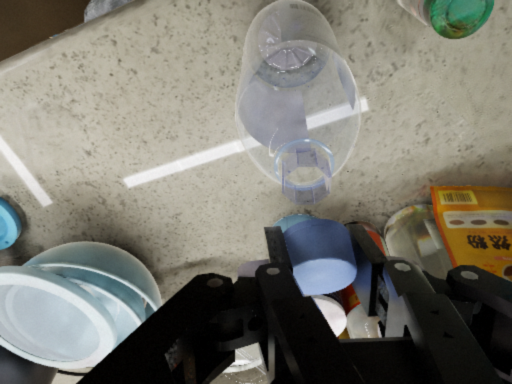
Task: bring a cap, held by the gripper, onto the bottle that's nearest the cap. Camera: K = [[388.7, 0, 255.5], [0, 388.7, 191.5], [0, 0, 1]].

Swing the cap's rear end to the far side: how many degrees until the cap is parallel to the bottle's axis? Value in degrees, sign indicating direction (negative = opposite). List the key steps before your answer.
If it were straight, the cap would be seen about 43° from end-on
It's seen about 56° from end-on
Its rear end leans 56 - 43 = 13° to the far side, so its leading end points to the near side
=> -13

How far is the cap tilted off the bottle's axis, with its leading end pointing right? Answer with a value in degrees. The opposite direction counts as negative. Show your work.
Leading end at (314, 239)
10 mm back along its center line: (317, 259)
If it were straight, that would be at (316, 256)
The difference has a component of 0.6 px right
At about 2.46 px/mm, that's 0.6 / 2.46 = 0.2 mm
Its rear end leans asin(0.2 / 10) = 1° that way, so its leading end points left
=> -1

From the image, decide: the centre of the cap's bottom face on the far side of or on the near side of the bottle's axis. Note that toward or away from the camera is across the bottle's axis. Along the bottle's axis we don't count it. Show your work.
Leading end at (314, 239), bottle at (306, 185)
Gap along the axis ≈ 26.8 mm
Pushed straight on, it lands at (309, 202)
Its miss has a component of 17.0 px to the far side
Scale that way ≈ 1.68 px/mm
Offset = 17.0 / 1.68 = 10.1 mm
=> far side

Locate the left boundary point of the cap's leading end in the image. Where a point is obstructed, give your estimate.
(279, 244)

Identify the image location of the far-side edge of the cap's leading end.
(316, 258)

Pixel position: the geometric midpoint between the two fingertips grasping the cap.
(312, 245)

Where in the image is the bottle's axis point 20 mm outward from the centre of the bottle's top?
(309, 211)

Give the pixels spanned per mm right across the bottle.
2.1

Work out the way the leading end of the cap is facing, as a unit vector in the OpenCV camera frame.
[-0.03, -0.74, 0.67]

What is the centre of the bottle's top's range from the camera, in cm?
18.5 cm
